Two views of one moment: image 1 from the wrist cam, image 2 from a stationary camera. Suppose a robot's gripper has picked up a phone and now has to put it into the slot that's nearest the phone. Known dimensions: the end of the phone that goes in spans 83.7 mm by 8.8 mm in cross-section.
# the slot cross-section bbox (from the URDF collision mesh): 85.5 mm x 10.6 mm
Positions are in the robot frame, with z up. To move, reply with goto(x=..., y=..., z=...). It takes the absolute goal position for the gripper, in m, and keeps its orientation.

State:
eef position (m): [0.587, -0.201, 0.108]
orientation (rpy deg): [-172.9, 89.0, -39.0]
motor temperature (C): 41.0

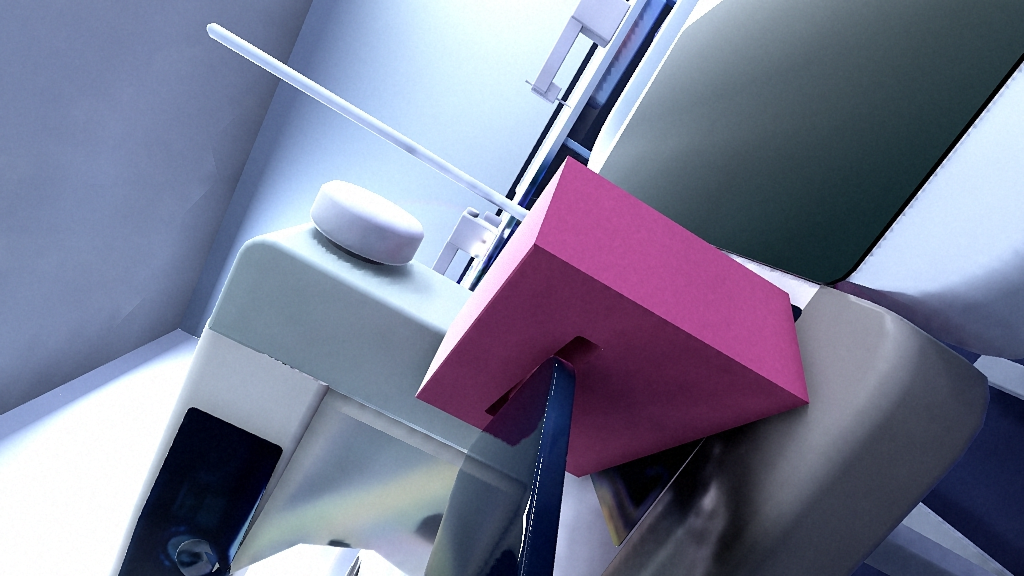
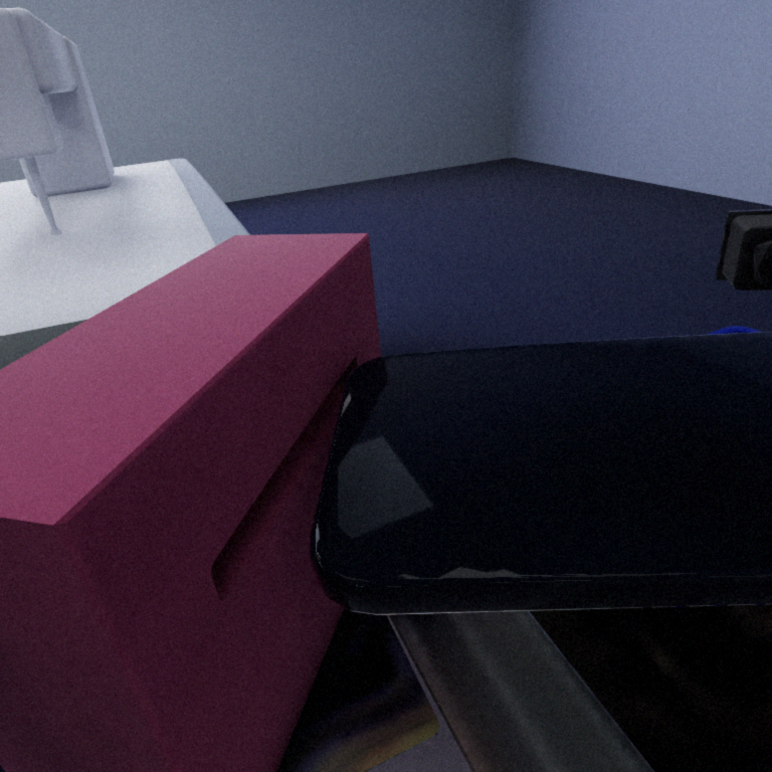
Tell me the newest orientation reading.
[-172.9, 89.0, -39.0]

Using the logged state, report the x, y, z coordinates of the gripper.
[0.587, -0.201, 0.108]

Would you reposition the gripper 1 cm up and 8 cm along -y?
goto(x=0.587, y=-0.281, z=0.118)
